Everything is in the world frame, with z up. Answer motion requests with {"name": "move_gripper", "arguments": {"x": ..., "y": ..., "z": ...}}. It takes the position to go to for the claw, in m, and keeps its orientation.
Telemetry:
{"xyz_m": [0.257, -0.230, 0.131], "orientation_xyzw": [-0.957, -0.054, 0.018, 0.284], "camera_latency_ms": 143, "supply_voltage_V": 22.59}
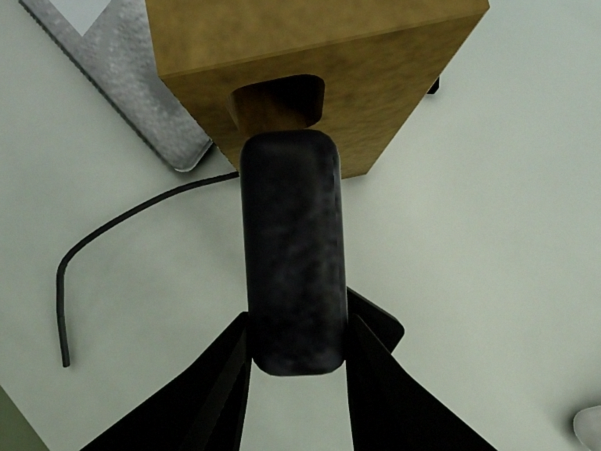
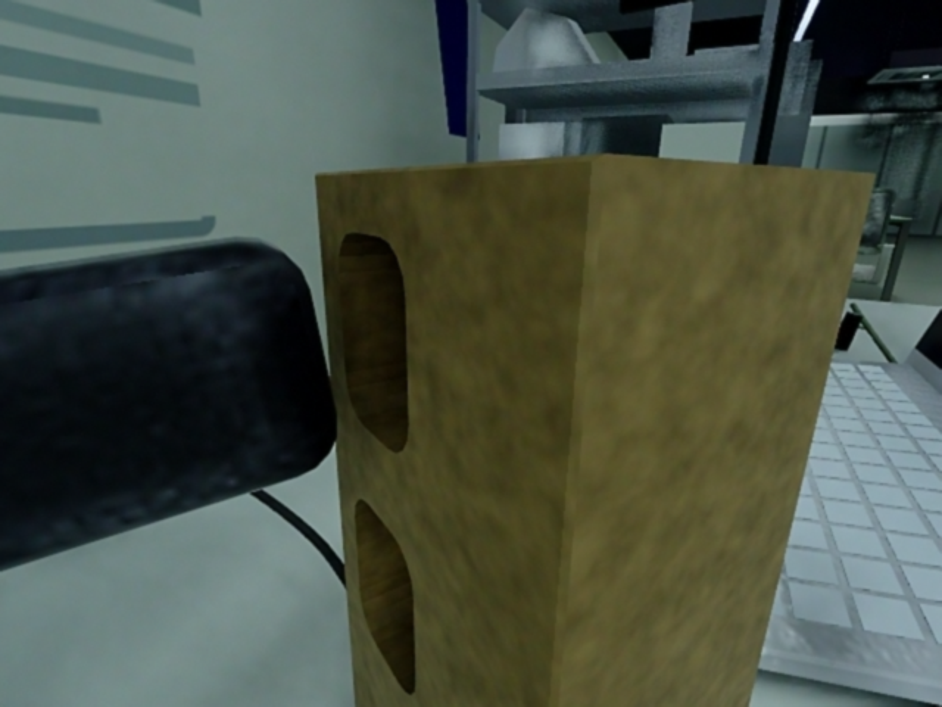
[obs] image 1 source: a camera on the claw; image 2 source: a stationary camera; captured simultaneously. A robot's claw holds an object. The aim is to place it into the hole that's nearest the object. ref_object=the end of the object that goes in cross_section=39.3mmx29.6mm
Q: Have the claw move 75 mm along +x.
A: {"name": "move_gripper", "arguments": {"x": 0.332, "y": -0.230, "z": 0.131}}
